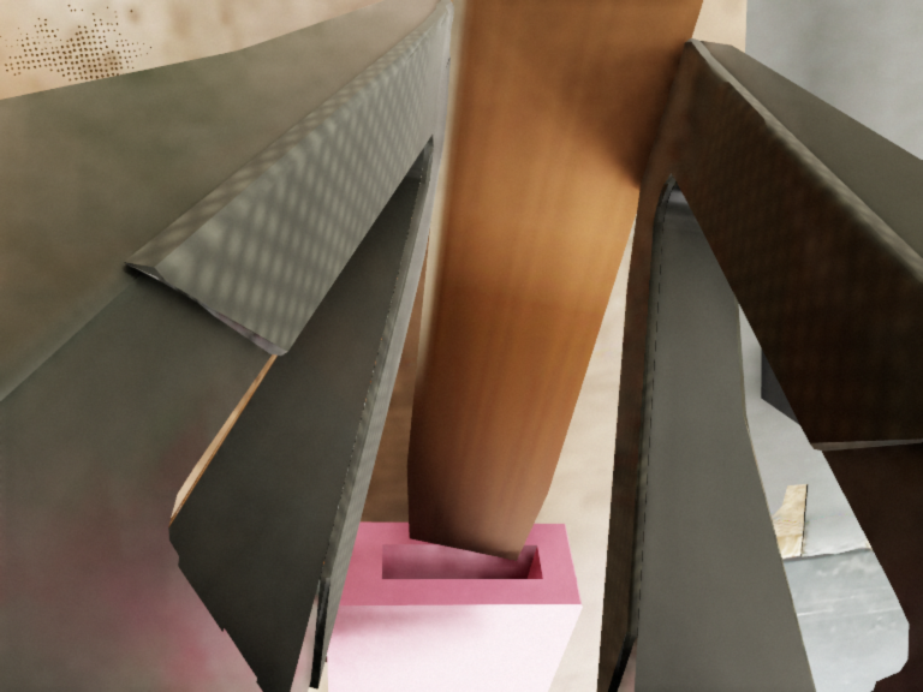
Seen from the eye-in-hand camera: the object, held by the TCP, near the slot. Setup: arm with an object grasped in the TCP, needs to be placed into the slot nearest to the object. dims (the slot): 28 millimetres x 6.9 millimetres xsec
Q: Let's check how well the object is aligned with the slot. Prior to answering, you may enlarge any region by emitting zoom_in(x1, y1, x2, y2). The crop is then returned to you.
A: zoom_in(250, 192, 750, 692)
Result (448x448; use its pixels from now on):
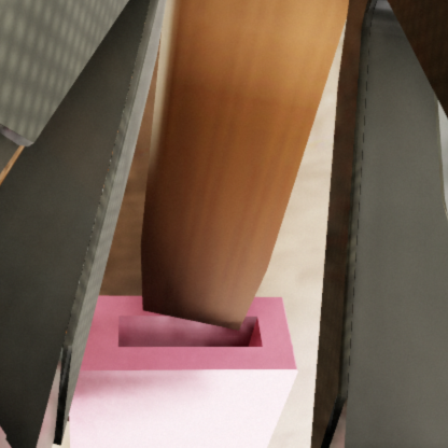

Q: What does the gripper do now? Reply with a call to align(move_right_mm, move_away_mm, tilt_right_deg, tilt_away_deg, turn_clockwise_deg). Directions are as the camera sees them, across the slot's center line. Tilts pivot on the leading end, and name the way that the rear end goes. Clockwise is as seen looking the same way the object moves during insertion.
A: align(0.3, -1.7, 0, 1, -13)

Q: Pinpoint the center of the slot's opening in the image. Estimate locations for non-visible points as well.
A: (190, 331)

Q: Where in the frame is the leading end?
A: (191, 317)

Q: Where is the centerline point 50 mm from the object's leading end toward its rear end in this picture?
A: (230, 127)

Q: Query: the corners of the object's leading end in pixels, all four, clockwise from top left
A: (143, 304), (240, 324), (239, 330), (142, 310)

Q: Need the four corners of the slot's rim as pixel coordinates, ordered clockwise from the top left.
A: (118, 315), (257, 316), (262, 346), (118, 346)

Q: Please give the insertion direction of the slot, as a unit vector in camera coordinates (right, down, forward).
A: [-0.11, 0.75, 0.65]

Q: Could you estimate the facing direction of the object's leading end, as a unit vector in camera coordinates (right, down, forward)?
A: [-0.11, 0.73, 0.67]

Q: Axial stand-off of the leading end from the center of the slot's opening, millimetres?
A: 2.1 mm

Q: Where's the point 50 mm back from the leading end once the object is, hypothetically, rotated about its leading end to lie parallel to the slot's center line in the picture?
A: (228, 121)
